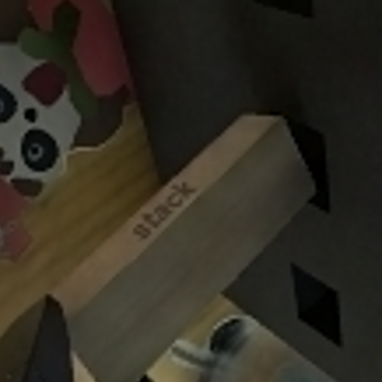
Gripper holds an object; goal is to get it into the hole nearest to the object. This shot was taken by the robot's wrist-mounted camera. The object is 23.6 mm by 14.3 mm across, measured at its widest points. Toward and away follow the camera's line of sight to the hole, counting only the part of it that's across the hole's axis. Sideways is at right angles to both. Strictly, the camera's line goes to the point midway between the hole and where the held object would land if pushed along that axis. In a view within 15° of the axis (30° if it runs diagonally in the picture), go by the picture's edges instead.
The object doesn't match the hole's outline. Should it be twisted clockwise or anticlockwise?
clockwise
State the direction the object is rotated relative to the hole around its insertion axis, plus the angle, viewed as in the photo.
counterclockwise, 16.9°
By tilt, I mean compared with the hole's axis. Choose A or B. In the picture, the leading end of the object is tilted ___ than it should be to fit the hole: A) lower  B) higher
B
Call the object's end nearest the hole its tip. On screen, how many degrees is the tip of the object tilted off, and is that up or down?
7.2°, up
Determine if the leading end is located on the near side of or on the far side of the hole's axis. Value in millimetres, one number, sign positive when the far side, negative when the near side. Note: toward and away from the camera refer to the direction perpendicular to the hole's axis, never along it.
-6.4
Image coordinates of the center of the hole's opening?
(300, 162)
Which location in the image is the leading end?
(280, 151)
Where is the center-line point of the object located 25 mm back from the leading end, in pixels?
(218, 213)
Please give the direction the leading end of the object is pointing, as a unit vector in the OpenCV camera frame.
[0.70, -0.59, 0.40]
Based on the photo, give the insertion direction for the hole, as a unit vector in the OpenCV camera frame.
[0.78, -0.50, 0.36]
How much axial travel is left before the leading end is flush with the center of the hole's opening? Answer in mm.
6.9 mm
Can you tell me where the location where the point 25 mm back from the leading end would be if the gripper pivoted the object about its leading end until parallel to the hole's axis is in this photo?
(209, 203)
